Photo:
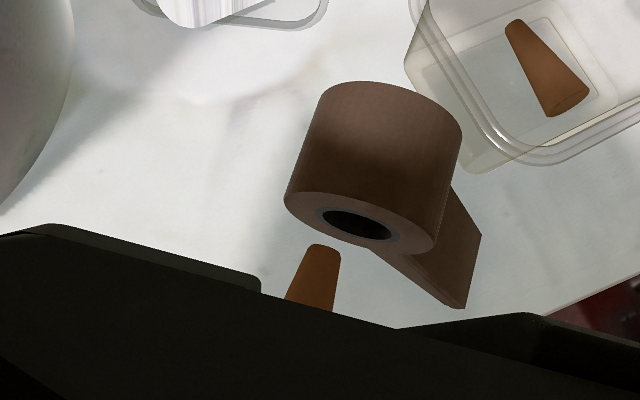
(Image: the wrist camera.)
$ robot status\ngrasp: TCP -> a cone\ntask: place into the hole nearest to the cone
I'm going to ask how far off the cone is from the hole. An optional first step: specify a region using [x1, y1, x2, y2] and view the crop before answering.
[250, 130, 420, 300]
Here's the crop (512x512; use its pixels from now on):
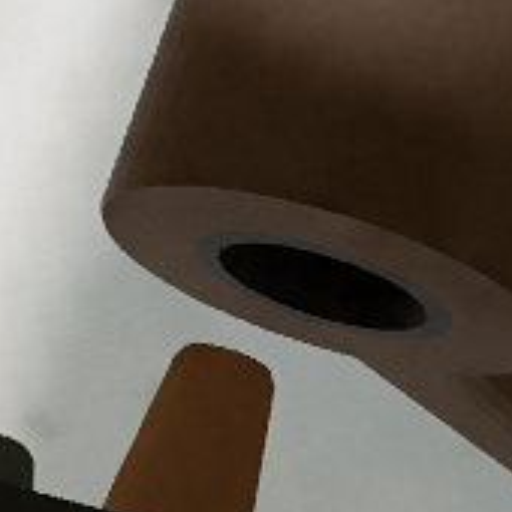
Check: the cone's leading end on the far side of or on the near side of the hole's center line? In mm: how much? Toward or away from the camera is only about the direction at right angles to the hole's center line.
5.2 mm to the near side
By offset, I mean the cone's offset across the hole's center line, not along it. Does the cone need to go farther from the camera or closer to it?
Farther from the camera, by 5.2 mm.
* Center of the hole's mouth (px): (321, 288)
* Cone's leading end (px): (228, 356)
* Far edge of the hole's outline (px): (310, 315)
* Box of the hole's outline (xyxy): [219, 242, 427, 330]
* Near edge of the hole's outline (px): (333, 257)
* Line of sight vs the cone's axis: 75 degrees
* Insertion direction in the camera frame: [0.31, -0.90, 0.31]
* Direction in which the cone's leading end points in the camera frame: [0.30, -0.89, 0.34]
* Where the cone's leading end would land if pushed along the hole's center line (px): (264, 249)
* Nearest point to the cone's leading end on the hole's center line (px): (289, 392)
